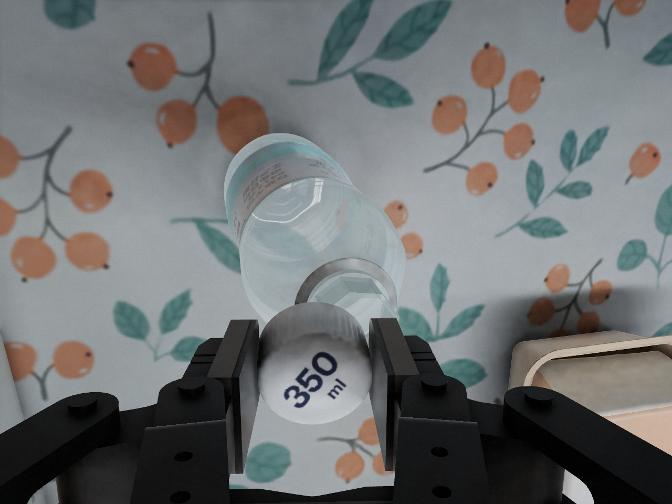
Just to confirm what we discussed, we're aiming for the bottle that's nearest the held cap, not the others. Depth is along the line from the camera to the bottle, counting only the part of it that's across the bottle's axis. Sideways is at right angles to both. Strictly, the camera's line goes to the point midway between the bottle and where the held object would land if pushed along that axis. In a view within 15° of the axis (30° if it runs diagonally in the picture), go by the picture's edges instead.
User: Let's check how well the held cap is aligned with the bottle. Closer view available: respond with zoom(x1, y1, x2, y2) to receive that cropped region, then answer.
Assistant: zoom(120, 164, 460, 504)
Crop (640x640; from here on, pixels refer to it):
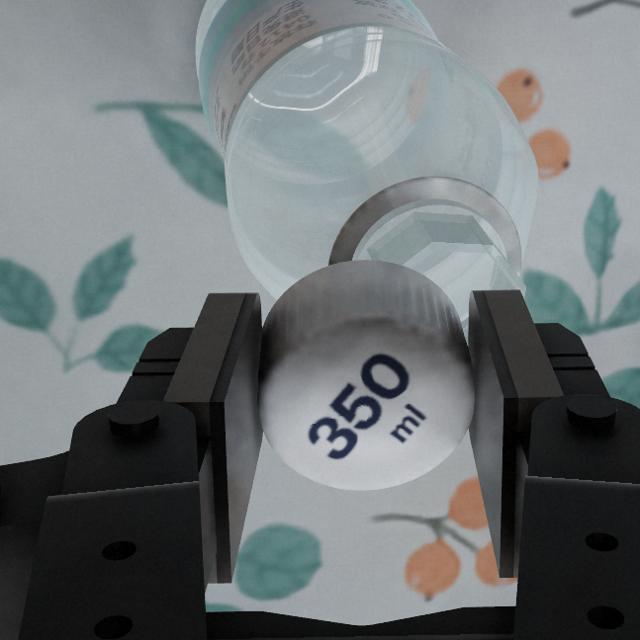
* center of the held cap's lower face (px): (362, 347)
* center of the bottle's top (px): (449, 312)
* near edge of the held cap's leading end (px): (322, 266)
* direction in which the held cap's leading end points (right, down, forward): [-0.10, -0.43, 0.90]
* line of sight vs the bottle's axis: 32 degrees
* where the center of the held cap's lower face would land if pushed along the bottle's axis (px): (356, 333)
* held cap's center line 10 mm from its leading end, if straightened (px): (375, 383)
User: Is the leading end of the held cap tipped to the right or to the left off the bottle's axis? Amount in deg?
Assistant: right, 8 degrees
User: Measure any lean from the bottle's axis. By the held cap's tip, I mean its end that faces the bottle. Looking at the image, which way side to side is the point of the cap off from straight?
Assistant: Right
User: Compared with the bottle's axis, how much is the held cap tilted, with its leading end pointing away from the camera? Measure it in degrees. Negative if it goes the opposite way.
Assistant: -1
